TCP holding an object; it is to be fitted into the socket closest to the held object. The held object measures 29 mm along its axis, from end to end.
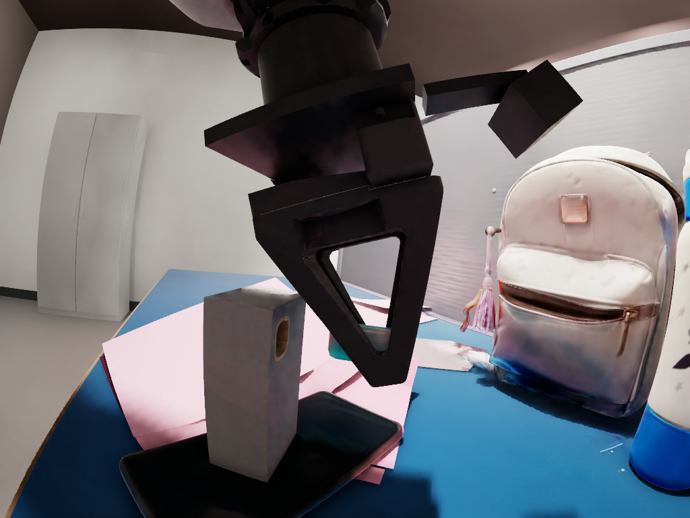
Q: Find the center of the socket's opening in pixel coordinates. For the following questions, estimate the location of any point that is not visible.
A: (282, 338)

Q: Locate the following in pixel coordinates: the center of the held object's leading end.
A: (330, 338)

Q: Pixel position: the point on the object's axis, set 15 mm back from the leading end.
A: (364, 343)

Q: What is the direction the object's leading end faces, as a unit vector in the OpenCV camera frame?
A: [-0.97, -0.10, 0.20]

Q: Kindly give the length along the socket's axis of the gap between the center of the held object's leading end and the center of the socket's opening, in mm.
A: 22 mm

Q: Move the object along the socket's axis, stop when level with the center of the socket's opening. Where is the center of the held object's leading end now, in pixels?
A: (282, 330)

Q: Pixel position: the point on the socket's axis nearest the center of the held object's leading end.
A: (329, 346)

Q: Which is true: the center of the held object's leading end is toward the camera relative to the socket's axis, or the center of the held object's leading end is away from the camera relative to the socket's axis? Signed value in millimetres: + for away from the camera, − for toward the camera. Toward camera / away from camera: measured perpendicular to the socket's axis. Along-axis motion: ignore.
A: -1

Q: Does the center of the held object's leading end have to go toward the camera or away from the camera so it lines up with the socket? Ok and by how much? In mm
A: Away, 1 mm

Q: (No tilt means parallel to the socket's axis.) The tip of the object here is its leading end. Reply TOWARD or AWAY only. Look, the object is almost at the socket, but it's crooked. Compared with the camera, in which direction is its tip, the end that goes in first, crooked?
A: AWAY

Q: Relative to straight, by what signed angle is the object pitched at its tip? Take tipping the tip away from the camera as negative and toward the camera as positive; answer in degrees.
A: -3.2°

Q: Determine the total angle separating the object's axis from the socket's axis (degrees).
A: 3.2 deg
